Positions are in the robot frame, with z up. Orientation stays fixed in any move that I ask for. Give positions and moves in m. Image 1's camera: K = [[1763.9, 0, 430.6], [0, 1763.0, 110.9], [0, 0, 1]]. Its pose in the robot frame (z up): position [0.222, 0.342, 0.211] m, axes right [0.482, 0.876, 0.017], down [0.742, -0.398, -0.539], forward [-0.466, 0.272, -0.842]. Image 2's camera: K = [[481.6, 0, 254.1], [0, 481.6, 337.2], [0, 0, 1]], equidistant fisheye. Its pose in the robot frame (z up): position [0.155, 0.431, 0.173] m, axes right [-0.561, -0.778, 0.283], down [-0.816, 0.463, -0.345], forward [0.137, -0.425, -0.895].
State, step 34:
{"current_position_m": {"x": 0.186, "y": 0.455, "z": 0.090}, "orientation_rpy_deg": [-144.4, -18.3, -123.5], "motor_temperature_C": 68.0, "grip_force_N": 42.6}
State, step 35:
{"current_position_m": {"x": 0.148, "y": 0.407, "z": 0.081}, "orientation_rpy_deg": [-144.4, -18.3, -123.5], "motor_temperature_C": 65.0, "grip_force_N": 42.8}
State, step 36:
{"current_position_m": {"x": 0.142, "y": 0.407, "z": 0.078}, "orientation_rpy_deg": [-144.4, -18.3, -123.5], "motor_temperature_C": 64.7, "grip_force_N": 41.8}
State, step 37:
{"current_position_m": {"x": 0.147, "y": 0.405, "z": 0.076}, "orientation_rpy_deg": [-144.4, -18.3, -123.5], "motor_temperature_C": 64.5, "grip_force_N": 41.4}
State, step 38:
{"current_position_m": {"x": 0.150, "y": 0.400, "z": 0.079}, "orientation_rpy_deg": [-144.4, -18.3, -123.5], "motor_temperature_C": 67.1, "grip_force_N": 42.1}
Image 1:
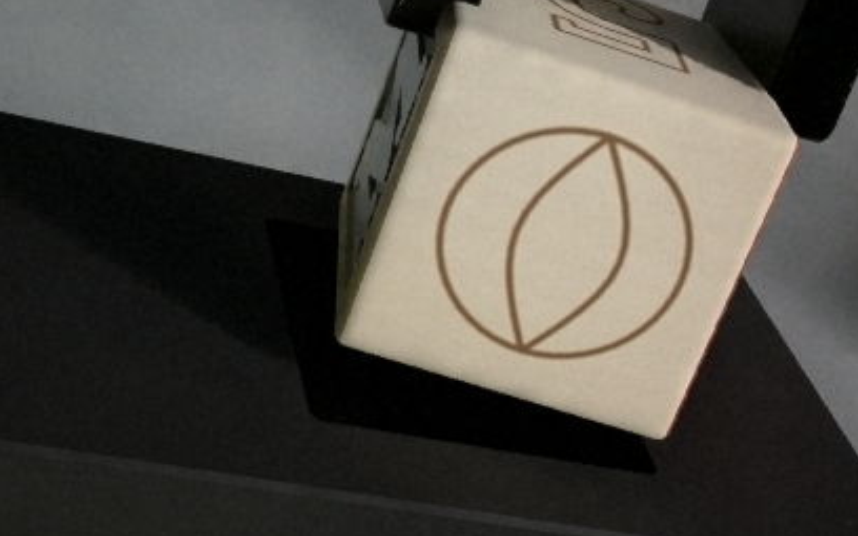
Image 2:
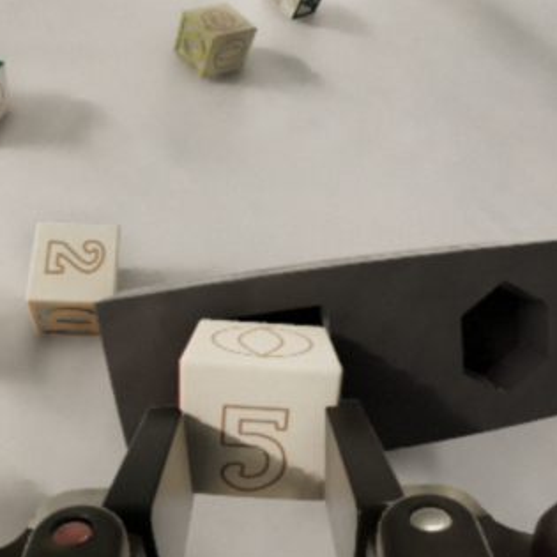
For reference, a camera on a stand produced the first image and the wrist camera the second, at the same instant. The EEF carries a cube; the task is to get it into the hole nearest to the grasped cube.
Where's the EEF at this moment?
{"x": 0.150, "y": 0.400, "z": 0.079}
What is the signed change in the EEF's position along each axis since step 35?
{"x": 0.002, "y": -0.007, "z": -0.002}
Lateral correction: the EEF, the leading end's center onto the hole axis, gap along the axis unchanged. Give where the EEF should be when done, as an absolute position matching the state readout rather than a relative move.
{"x": 0.149, "y": 0.398, "z": 0.080}
